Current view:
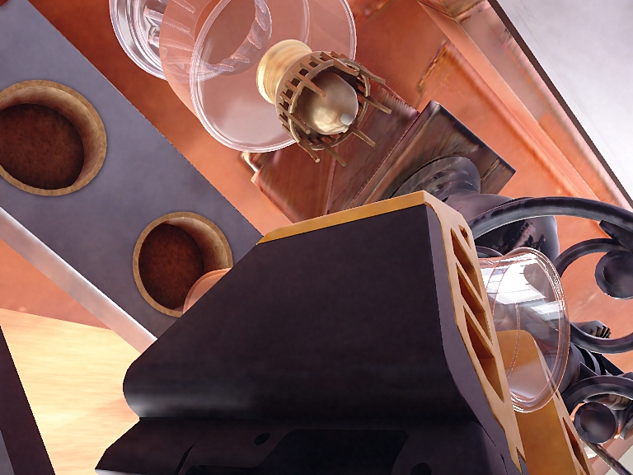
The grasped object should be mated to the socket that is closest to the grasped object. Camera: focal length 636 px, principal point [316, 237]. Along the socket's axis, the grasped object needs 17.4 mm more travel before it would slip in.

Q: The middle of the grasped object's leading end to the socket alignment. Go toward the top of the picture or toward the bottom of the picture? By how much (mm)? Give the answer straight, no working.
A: up, 17 mm
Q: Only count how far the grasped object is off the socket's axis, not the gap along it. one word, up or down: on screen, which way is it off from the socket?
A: down
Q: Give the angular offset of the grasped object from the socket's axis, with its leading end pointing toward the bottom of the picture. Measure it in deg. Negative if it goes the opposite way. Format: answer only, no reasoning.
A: -1
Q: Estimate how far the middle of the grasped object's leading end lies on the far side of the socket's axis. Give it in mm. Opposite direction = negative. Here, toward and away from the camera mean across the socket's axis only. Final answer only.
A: 5
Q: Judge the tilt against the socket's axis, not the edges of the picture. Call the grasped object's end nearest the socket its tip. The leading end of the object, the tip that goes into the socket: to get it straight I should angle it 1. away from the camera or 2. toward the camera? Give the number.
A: 1
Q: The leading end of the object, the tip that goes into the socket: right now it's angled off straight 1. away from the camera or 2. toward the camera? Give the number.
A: 2
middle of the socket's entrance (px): [184, 264]
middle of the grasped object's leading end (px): [221, 313]
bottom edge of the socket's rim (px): [186, 311]
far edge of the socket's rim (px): [228, 263]
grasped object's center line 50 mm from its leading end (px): [331, 319]
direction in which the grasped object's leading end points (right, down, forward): [-0.68, 0.06, 0.73]
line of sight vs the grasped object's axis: 34°
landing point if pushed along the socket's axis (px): [199, 312]
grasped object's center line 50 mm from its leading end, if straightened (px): [307, 317]
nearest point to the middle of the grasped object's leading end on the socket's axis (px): [206, 261]
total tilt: 9°
